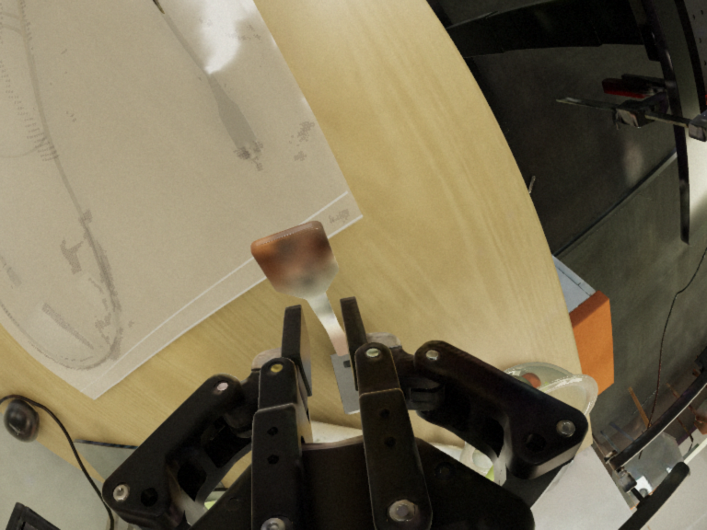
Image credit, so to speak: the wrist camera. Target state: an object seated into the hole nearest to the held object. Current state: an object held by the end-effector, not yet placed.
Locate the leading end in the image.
(346, 352)
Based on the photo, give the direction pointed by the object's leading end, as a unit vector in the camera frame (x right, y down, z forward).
[0.10, 0.45, 0.89]
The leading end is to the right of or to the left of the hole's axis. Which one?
Right
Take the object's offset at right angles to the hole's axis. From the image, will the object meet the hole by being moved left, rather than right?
Yes
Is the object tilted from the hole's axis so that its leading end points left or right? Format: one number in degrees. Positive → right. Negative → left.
0
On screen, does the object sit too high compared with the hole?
No
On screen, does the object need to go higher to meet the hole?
Yes
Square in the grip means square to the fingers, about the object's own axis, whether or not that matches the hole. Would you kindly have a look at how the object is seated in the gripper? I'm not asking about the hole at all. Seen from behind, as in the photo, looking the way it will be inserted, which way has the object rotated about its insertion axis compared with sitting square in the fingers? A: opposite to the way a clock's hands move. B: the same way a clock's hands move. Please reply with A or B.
A
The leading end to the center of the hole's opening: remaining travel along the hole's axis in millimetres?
Unclear from nearly end-on: about 40 to 69 mm. A side view would help.
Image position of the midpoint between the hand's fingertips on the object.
(324, 319)
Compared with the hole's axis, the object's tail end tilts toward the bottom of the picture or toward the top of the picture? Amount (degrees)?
1° up
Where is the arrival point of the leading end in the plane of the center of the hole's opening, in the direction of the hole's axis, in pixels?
(354, 364)
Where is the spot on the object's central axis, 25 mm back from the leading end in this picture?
(341, 343)
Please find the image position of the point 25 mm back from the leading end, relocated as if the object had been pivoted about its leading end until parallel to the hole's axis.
(341, 344)
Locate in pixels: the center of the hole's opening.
(352, 362)
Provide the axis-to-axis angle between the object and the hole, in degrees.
1
